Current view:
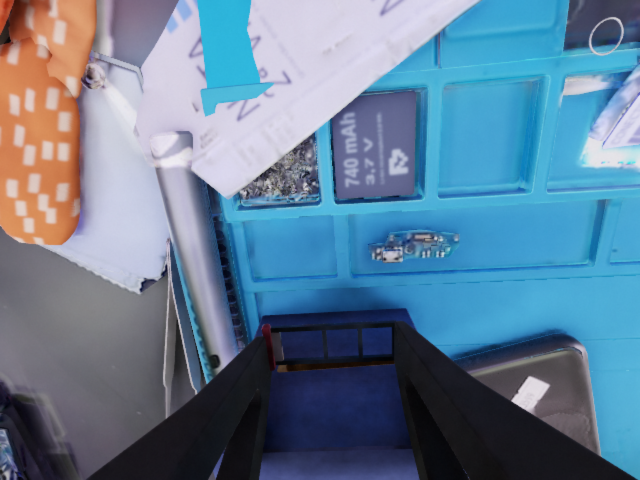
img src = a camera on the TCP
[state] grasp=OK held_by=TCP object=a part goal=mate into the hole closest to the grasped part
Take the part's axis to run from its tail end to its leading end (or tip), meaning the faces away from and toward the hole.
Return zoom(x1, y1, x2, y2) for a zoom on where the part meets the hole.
zoom(160, 200, 440, 480)
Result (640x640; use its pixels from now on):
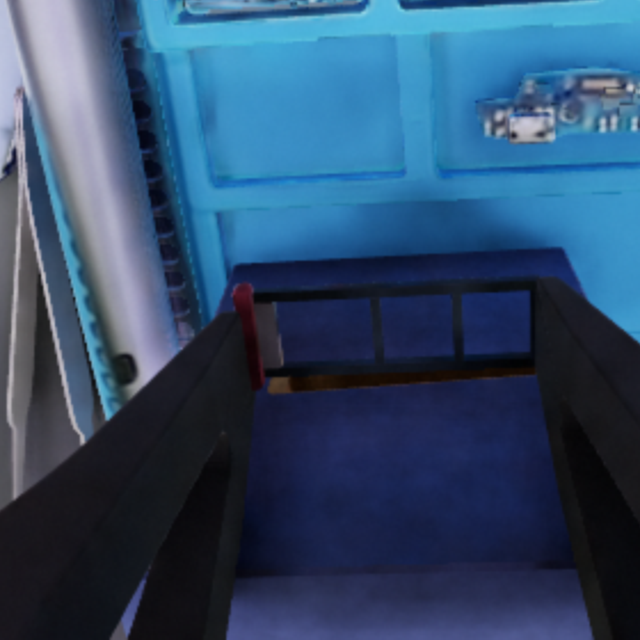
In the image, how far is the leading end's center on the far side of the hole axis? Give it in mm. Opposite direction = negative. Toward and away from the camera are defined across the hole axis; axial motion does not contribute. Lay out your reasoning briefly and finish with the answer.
Leading end at (392, 380), hole at (415, 379)
Gap along the axis ≈ 10.7 mm
Pushed straight in, it lands at (397, 440)
Its miss has a component of 60.0 px towards the camera
Scale that way ≈ 4.97 px/mm
Offset = 60.0 / 4.97 = 12.1 mm
Answer: -12.1
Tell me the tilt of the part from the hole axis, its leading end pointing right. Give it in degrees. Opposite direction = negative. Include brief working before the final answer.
Leading end at (392, 380)
10 mm back along its center line: (388, 320)
If it were straight, that would be at (388, 320)
The difference has a component of 0.2 px right
At about 7.39 px/mm, that's 0.2 / 7.39 = 0.0 mm
Its tail end leans asin(0.0 / 10) = 0° that way
Answer: 0
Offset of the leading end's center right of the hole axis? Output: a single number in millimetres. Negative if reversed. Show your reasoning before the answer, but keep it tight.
Leading end at (392, 380), hole at (415, 379)
Gap along the axis ≈ 10.7 mm
Pushed straight in, it lands at (397, 440)
Its miss has a component of 21.8 px left
Scale that way ≈ 6.52 px/mm
Offset = 21.8 / 6.52 = 3.3 mm
Answer: -3.3
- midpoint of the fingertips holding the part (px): (389, 327)
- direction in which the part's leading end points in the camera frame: [0.07, 0.95, 0.31]
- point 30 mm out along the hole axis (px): (404, 214)
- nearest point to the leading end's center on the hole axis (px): (411, 323)
